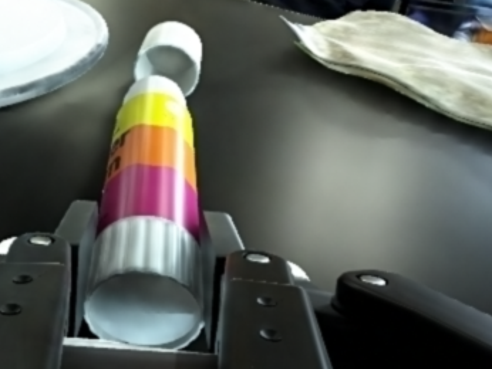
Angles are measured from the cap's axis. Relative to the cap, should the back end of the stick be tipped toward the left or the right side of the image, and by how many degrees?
Toward the left side, 6 degrees

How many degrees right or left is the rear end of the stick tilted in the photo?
6° right.

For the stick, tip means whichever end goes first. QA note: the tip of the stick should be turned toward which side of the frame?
Right

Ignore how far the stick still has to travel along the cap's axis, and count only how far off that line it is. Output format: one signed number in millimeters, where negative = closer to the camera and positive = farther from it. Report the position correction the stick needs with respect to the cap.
-1.9

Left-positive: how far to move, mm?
-1.4 mm

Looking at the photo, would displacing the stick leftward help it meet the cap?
No
